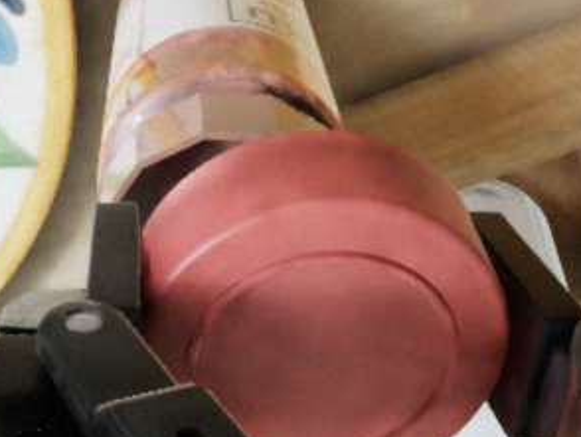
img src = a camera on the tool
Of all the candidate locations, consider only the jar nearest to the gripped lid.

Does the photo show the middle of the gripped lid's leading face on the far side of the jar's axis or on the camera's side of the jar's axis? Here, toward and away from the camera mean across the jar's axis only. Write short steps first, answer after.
Leading end at (301, 285), jar at (230, 251)
Gap along the axis ≈ 20.1 mm
Pushed straight on, it lands at (287, 220)
Its miss has a component of 21.7 px towards the camera
Scale that way ≈ 4.61 px/mm
Offset = 21.7 / 4.61 = 4.7 mm
So: camera's side
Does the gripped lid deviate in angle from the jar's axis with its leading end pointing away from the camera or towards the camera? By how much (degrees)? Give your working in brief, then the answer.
Leading end at (301, 285)
20 mm back along its center line: (322, 365)
If it were straight, that would be at (319, 365)
The difference has a component of 0.8 px away from the camera
At about 5.26 px/mm, that's 0.8 / 5.26 = 0.2 mm
Its back end leans asin(0.2 / 20) = 1° that way, so its leading end points towards the camera
So: towards, 1 degree
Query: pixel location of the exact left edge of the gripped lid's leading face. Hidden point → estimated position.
(131, 314)
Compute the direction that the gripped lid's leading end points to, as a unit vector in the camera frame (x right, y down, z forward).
[0.00, -0.55, 0.84]
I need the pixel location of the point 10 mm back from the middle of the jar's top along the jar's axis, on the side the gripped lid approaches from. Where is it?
(234, 283)
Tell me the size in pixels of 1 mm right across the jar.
5.5
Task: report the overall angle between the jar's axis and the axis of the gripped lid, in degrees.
1 degree
